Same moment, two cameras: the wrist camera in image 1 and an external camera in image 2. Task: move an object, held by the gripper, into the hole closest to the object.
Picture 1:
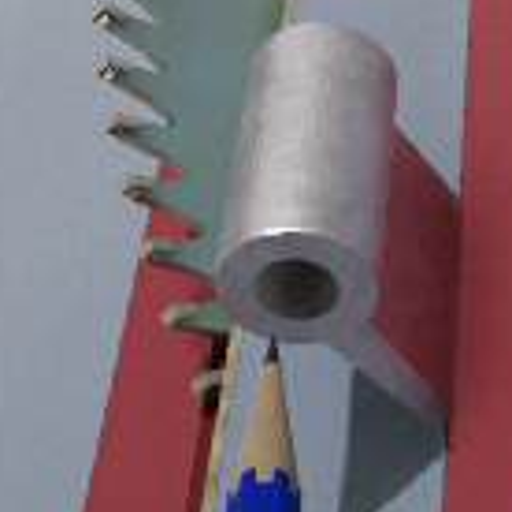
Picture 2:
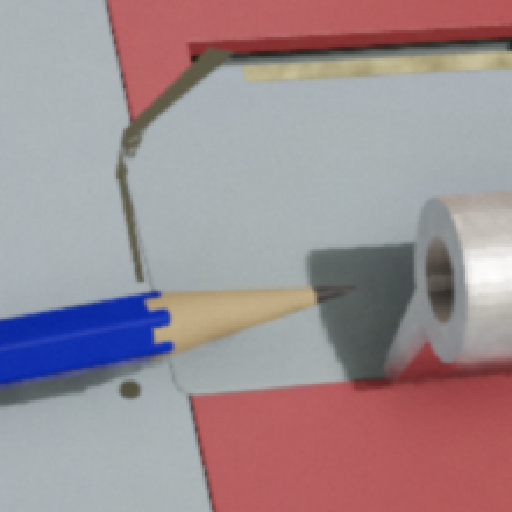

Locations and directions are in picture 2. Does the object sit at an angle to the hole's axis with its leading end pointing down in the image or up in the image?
Up
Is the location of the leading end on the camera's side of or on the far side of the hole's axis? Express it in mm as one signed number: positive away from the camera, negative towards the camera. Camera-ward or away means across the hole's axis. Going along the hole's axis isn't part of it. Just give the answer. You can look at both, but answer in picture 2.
-4.5
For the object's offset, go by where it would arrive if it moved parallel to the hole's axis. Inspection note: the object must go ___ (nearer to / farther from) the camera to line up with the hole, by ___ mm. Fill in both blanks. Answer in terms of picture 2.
Farther from, 4.5 mm
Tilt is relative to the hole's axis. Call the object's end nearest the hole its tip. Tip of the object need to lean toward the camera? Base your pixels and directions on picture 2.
Yes
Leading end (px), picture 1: (273, 336)
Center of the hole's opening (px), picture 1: (296, 289)
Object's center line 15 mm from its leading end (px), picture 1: (267, 451)
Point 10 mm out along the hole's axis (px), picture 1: (286, 365)
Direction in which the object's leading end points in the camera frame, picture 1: [-0.06, -0.51, 0.86]
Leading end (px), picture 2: (355, 288)
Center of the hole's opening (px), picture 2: (439, 280)
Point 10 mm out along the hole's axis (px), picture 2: (344, 289)
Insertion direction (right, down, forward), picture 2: [0.97, -0.08, 0.23]
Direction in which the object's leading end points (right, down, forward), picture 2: [0.94, -0.17, 0.30]
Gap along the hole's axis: 10.1 mm
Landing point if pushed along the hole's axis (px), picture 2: (454, 279)
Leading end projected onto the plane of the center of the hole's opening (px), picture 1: (284, 259)
